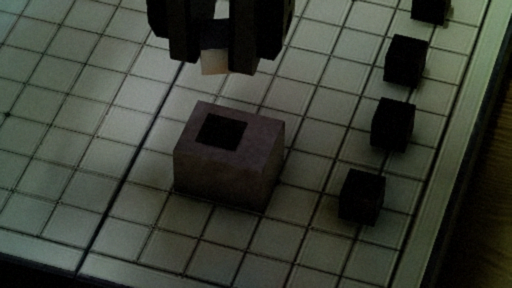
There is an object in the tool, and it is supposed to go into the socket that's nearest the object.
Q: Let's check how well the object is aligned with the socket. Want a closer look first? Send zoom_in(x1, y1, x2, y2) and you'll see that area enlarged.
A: zoom_in(140, 0, 310, 170)
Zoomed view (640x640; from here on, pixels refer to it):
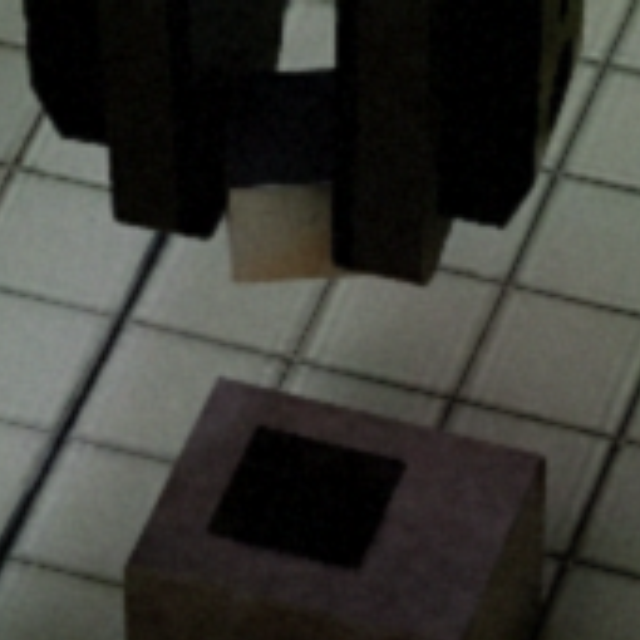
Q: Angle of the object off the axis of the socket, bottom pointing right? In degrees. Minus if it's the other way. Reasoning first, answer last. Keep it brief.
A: Bottom at (302,223)
10 mm back along its center line: (301,131)
If it were straight, that would be at (302,122)
The difference has a component of 0.9 px left
At about 13.96 px/mm, that's 0.9 / 13.96 = 0.1 mm
Its top leans asin(0.1 / 10) = 1° that way, so its bottom points right
=> +1
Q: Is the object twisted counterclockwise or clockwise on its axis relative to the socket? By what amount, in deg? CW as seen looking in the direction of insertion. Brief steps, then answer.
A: Across its bottom, its midline runs from (226,228) to (379,218)
Matched to the socket, that would run from (230,205) to (375,241)
So it's rolled about 23° counterclockwise
=> Counterclockwise, 23°
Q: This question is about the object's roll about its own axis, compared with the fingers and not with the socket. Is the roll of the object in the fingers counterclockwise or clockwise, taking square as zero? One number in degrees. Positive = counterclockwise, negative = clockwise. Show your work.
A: Across its bottom, its midline runs from (226,228) to (379,218)
Square in the fingers, that would run from (229,208) to (376,238)
So it's rolled about 20° counterclockwise
=> +20
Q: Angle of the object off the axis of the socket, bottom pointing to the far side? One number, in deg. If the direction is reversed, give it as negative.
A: +5
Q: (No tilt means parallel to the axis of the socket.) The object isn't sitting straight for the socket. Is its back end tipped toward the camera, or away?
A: Toward
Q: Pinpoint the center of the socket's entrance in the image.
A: (306,497)
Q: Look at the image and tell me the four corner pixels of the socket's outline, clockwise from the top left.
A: (257,425), (408,461), (357,570), (204,532)
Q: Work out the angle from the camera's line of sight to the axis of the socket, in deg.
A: 44°
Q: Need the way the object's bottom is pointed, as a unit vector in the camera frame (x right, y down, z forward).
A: [-0.01, 0.62, 0.79]
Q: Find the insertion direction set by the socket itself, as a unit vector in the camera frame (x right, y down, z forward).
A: [-0.01, 0.69, 0.73]
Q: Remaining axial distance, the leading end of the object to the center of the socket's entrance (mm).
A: 29.1 mm
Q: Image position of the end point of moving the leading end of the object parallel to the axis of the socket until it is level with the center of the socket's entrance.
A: (304,499)
